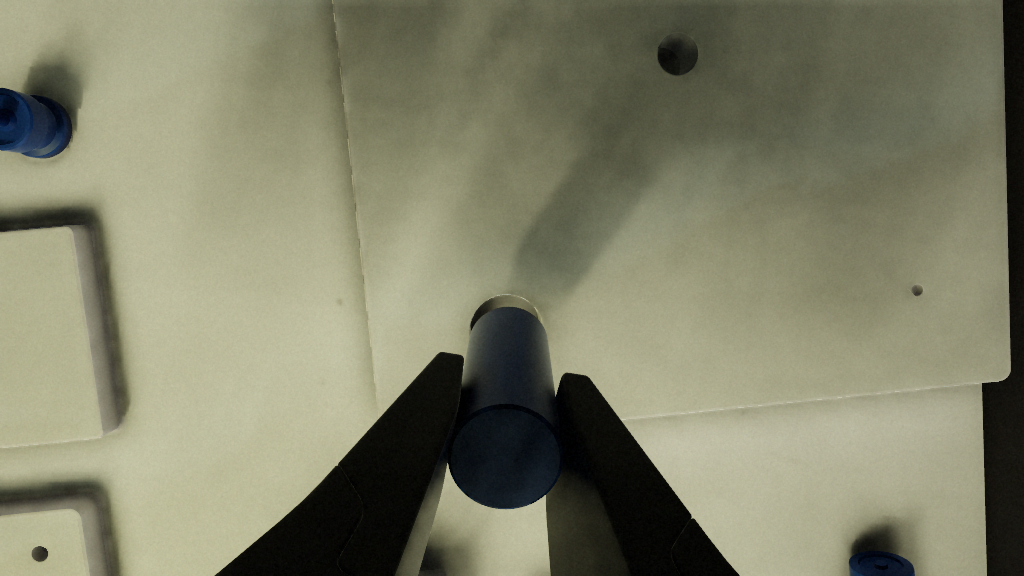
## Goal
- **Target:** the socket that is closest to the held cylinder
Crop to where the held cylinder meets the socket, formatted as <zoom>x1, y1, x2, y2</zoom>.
<zoom>420, 230, 660, 470</zoom>
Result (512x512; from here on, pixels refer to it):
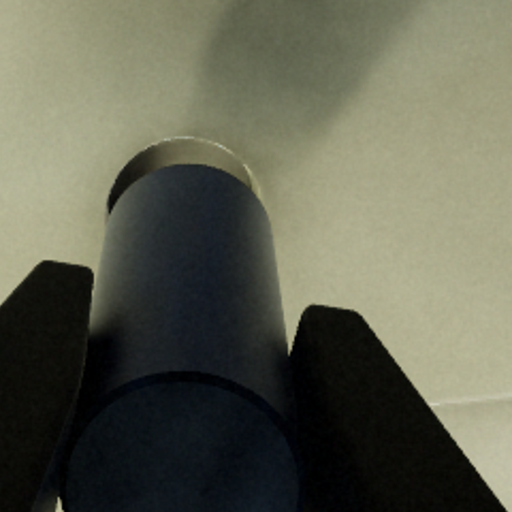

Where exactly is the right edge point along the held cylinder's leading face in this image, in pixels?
[273, 243]

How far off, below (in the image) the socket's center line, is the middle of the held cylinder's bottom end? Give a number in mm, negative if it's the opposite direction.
-0.2

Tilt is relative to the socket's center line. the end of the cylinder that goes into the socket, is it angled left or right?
right

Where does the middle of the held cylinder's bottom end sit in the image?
[188, 243]

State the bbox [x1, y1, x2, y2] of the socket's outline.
[106, 138, 262, 293]

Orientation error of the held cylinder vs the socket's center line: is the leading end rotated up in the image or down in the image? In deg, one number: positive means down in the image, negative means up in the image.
-9

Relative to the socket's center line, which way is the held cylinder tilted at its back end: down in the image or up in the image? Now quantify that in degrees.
9° down

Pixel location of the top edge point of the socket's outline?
[184, 137]

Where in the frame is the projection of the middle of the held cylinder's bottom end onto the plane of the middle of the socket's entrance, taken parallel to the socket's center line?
[181, 214]

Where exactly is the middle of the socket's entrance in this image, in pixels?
[185, 216]

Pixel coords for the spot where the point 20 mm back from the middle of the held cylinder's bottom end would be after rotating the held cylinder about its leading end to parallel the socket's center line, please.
[199, 284]

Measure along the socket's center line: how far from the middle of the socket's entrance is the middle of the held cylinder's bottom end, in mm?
Unclear when looking along the axis: roughly 15 to 32 mm. A side view would help.

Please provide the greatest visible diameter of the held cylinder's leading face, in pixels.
168

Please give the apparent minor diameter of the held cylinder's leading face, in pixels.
159
